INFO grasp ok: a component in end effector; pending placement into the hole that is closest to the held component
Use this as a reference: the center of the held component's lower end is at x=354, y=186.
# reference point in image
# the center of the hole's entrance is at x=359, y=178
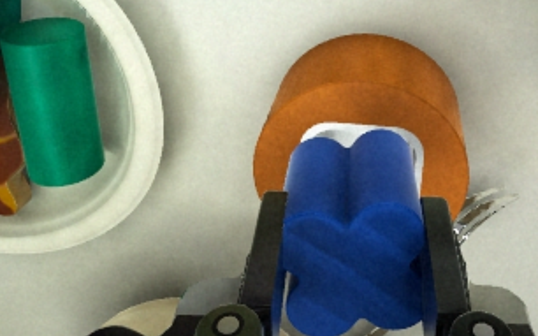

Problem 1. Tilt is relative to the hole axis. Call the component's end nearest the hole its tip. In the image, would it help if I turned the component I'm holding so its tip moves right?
Yes
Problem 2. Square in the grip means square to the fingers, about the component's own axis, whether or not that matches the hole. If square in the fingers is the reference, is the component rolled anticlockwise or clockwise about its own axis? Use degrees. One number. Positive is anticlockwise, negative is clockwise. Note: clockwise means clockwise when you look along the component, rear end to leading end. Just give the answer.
+11
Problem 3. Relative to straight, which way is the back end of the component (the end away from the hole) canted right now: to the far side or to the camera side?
Camera side
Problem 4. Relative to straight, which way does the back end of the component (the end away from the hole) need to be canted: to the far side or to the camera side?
Far side
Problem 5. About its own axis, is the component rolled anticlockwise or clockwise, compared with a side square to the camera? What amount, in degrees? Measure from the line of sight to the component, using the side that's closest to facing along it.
9 degrees anticlockwise
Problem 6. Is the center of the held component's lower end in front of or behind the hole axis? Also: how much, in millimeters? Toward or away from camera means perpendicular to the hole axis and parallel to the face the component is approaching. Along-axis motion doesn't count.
16.1 mm in front
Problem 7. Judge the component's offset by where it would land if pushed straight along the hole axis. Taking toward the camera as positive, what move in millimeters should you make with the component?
-16.1 mm
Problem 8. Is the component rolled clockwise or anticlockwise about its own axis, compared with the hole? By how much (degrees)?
11 degrees anticlockwise
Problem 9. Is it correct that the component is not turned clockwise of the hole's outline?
Yes
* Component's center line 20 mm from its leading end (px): x=354, y=226
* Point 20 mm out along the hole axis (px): x=355, y=215
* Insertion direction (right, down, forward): [0.06, -0.38, 0.92]
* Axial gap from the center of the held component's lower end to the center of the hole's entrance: 27.3 mm
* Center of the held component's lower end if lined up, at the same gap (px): x=353, y=230
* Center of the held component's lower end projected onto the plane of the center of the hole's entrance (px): x=360, y=138
